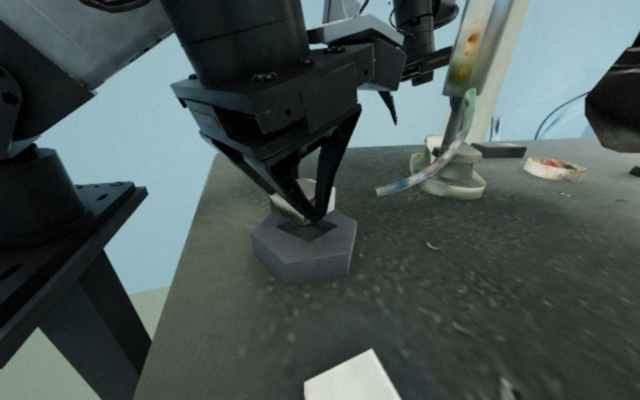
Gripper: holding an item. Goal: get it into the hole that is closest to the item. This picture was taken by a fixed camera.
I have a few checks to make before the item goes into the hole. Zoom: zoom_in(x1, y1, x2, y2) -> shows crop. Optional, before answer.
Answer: zoom_in(230, 130, 380, 280)
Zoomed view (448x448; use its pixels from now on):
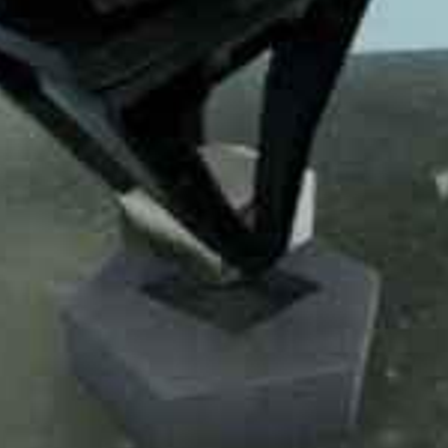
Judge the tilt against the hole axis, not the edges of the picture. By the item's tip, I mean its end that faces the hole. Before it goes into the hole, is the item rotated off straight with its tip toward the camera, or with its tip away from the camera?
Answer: It's rotated with its tip away from the camera.
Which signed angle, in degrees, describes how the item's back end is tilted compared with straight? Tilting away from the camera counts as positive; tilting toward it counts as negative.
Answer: -2.8°
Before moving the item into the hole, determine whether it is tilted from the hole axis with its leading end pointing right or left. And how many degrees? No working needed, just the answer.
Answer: 1.1° right
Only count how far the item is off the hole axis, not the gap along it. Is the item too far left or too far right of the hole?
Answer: left
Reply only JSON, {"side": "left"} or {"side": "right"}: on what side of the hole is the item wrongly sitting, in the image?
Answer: {"side": "left"}
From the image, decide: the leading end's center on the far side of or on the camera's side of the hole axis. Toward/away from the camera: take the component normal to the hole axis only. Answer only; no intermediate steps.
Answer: Camera's side
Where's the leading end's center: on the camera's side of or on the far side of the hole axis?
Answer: Camera's side
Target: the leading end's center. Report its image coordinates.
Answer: x=218, y=240
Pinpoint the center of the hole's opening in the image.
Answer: x=230, y=287
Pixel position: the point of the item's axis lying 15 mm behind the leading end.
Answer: x=217, y=192
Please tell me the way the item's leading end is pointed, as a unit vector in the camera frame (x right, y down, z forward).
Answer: [-0.02, 0.87, 0.49]
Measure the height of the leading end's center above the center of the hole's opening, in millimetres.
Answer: 19.5
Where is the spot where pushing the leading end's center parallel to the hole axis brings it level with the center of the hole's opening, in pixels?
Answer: x=218, y=299
